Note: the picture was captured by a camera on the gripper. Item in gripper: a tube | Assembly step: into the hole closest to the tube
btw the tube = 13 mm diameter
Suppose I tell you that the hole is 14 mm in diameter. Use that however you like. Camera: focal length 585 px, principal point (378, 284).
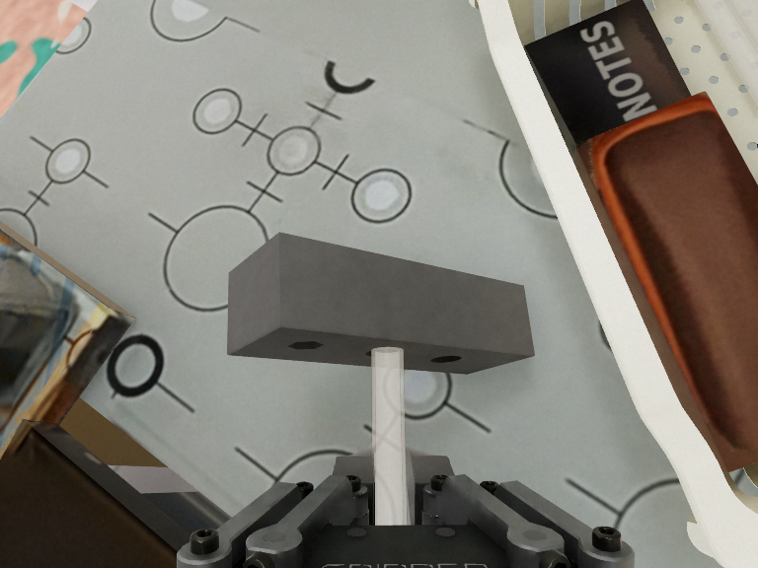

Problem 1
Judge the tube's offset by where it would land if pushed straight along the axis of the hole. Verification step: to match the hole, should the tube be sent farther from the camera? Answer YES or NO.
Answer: YES
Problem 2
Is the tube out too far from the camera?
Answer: No
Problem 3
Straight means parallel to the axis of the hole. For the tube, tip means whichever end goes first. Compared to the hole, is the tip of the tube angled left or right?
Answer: Right.
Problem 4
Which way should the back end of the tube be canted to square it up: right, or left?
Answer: It should be canted right.
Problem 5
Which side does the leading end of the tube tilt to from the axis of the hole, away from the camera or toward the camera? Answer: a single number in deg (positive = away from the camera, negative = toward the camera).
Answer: -1
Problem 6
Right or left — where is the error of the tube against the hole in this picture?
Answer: Right
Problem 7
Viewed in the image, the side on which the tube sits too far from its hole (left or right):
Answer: Right
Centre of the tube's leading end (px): (387, 350)
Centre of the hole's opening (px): (381, 353)
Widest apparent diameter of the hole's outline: 33 px
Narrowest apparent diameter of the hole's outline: 7 px
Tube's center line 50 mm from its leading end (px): (389, 480)
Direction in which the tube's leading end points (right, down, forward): [-0.01, -0.95, 0.32]
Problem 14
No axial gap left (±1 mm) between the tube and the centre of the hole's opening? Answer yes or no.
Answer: Yes
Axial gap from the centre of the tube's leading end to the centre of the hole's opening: 0.0005 m
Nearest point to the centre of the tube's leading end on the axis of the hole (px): (381, 354)
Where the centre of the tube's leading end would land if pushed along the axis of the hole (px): (387, 349)
